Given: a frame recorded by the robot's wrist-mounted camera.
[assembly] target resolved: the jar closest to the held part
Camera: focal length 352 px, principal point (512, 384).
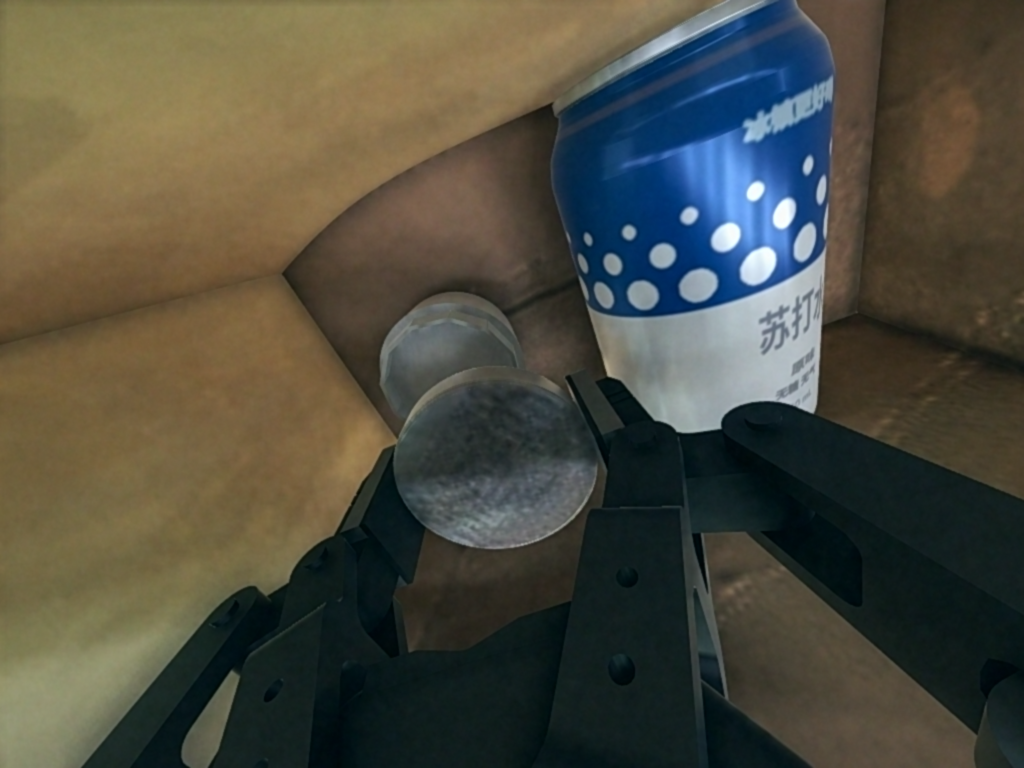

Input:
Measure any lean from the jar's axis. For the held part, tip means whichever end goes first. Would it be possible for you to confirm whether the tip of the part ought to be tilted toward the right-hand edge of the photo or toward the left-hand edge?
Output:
It ought to be tilted toward the left-hand edge.

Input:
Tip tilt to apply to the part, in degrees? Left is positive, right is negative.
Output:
+2°

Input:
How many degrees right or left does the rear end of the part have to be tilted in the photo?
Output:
2° right.

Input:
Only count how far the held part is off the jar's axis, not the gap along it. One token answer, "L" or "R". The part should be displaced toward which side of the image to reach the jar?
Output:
L

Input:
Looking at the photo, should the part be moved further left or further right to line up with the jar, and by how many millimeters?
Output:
Further left, 16 mm

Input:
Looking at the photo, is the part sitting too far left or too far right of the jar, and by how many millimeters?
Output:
Too far right, 16 mm

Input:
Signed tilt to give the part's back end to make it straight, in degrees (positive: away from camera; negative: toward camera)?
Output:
+7°

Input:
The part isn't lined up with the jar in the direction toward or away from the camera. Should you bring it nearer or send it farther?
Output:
Nearer

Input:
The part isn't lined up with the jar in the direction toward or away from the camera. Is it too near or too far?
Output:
Too far
